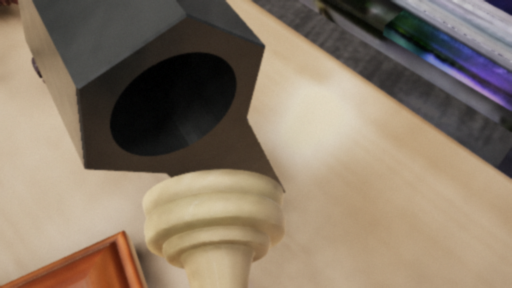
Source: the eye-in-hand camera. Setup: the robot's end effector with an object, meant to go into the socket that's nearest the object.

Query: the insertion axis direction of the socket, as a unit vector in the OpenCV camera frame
[-0.51, -0.70, 0.49]

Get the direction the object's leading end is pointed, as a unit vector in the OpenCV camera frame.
[-0.11, -0.86, 0.49]

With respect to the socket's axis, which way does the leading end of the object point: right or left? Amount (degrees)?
25° right

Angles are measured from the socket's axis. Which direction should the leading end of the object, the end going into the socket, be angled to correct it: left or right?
left

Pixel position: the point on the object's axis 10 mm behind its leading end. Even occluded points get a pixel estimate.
(217, 246)

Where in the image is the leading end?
(214, 199)

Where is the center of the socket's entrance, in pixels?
(177, 108)

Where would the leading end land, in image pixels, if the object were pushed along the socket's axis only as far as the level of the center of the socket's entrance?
(165, 120)

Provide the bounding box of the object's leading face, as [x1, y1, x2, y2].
[142, 167, 282, 224]

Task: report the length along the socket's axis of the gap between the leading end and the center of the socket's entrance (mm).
24.2

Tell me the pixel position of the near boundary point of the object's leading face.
(193, 169)

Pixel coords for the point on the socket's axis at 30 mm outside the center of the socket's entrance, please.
(242, 208)

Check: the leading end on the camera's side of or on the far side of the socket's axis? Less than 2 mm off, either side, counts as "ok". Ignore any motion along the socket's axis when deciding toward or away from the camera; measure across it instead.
ok

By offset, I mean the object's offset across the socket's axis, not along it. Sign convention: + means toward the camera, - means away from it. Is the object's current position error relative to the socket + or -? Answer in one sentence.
The error is -.

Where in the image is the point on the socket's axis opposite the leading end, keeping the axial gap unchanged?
(227, 186)

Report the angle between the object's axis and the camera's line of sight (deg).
67

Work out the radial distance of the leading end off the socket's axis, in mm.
4.1
